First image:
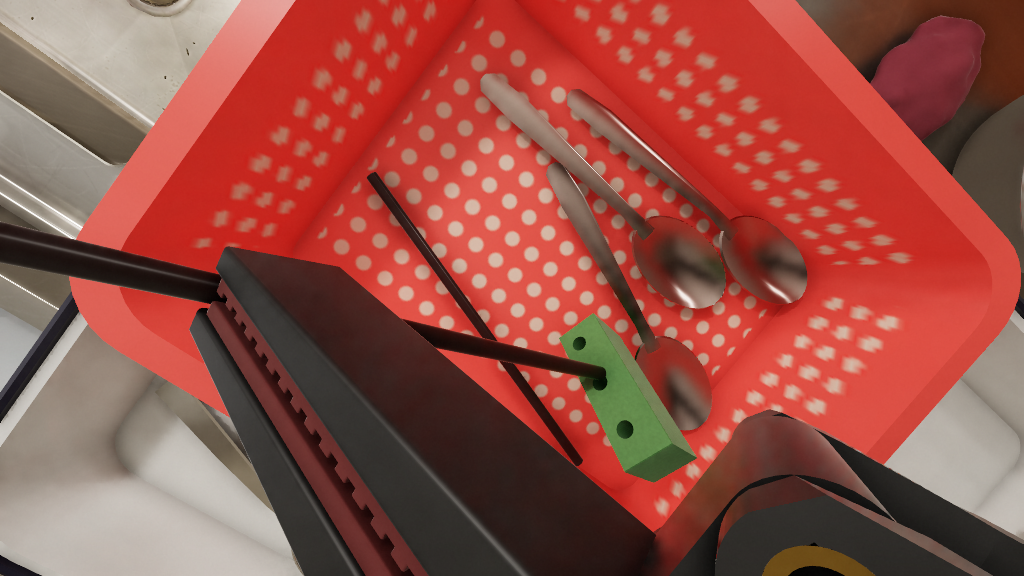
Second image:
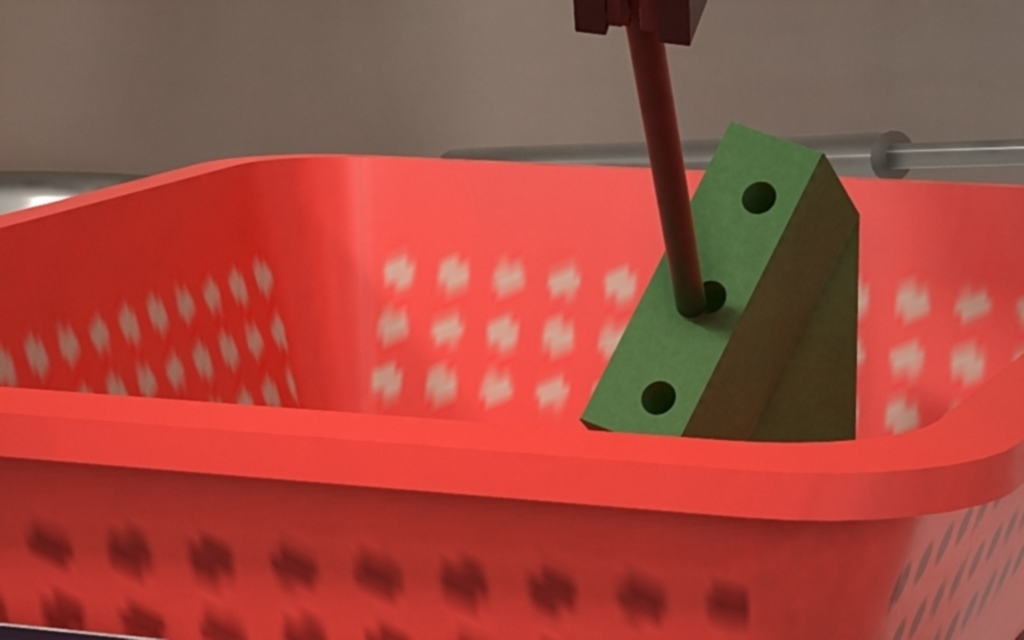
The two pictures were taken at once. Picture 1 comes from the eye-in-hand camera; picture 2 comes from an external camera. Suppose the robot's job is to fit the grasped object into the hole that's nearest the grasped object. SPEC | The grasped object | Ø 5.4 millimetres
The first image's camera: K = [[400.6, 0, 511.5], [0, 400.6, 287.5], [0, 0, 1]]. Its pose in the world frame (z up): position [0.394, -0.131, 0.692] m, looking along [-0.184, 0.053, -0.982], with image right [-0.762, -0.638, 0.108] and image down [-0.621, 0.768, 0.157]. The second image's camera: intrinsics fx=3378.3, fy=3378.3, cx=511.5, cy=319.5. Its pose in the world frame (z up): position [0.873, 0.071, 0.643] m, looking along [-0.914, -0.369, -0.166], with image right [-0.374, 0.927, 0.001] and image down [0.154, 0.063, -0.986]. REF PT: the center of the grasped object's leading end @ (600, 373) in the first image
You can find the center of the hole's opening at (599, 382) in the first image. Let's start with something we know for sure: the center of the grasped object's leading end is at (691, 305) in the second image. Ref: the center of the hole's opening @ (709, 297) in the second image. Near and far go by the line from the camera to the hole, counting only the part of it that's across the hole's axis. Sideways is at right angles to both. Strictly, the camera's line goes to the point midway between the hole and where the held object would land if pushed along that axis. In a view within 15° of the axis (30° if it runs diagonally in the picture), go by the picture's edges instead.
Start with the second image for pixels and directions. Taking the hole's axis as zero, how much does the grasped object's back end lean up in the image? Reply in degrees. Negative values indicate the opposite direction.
1.2

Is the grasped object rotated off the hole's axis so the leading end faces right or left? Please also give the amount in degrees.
left, 11.9°

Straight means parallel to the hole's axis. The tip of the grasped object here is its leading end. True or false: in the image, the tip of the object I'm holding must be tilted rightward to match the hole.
True

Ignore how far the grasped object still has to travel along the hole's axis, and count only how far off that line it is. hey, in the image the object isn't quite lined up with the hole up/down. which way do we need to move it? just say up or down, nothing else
up

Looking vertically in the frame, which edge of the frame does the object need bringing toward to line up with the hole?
The top edge

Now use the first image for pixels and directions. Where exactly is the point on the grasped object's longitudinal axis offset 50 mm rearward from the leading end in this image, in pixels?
(513, 354)

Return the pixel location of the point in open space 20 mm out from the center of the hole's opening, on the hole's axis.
(574, 365)

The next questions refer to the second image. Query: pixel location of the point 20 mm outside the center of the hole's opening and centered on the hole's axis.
(677, 252)

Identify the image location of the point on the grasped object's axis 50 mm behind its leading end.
(669, 177)

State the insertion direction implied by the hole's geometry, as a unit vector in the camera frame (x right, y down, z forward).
[0.32, 0.37, 0.87]

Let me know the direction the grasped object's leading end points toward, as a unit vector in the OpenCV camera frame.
[0.12, 0.41, 0.90]

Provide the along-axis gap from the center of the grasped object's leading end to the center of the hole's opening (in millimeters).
0.7 mm

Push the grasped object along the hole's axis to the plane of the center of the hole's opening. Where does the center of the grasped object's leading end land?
(692, 306)

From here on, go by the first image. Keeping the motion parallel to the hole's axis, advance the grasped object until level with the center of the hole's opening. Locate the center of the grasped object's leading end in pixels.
(601, 374)

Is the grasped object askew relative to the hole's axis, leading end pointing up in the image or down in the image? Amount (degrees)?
up, 11.9°

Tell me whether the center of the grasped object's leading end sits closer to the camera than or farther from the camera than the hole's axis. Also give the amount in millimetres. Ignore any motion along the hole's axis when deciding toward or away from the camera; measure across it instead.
farther, 1.5 mm

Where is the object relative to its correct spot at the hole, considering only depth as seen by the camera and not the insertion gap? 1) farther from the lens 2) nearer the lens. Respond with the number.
1
